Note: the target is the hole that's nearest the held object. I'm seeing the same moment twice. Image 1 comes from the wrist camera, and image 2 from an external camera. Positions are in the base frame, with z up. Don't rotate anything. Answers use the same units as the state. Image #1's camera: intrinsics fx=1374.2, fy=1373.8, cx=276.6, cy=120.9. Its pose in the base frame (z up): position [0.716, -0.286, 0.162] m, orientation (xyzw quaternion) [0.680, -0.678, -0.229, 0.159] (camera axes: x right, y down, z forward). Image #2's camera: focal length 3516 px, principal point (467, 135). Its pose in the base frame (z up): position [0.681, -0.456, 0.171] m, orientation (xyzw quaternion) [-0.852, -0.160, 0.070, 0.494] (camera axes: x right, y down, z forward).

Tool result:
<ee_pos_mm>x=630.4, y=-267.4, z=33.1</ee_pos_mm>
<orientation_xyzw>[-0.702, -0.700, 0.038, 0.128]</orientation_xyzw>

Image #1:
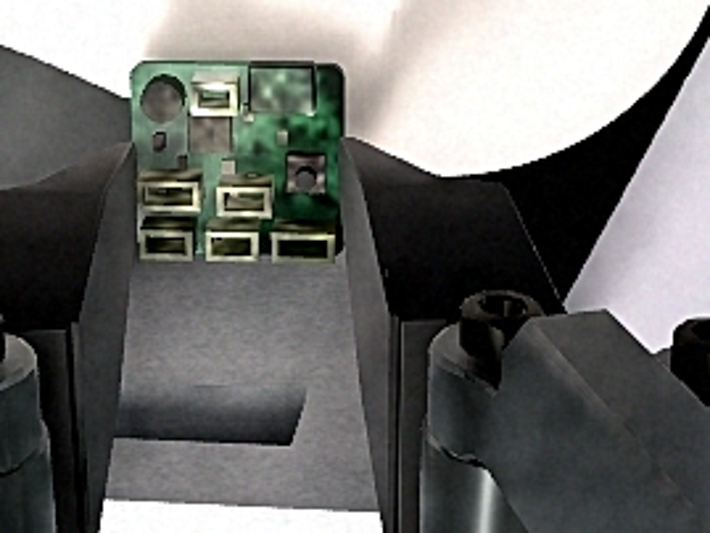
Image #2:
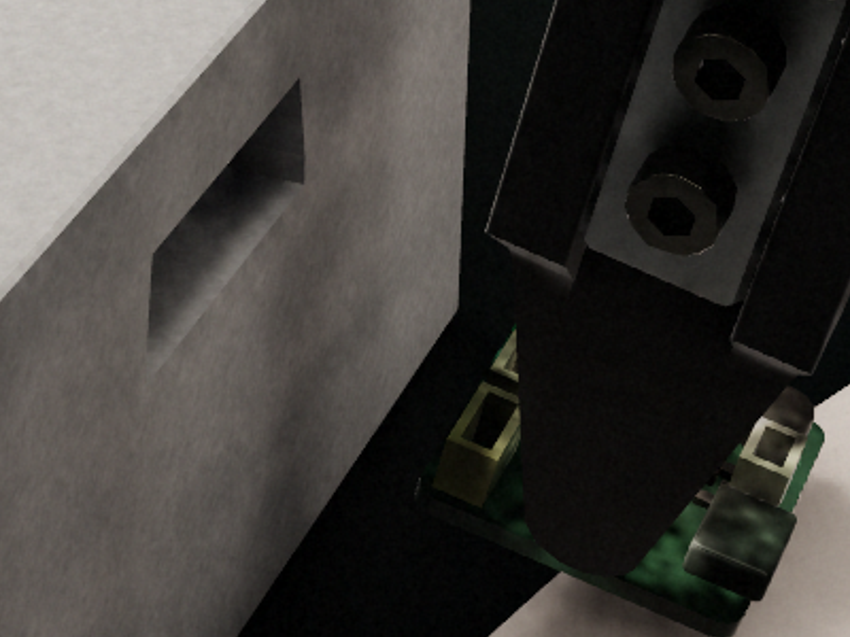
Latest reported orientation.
[-0.702, -0.700, 0.038, 0.128]

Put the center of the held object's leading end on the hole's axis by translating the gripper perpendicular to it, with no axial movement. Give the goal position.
x=630.4, y=-260.5, z=36.3
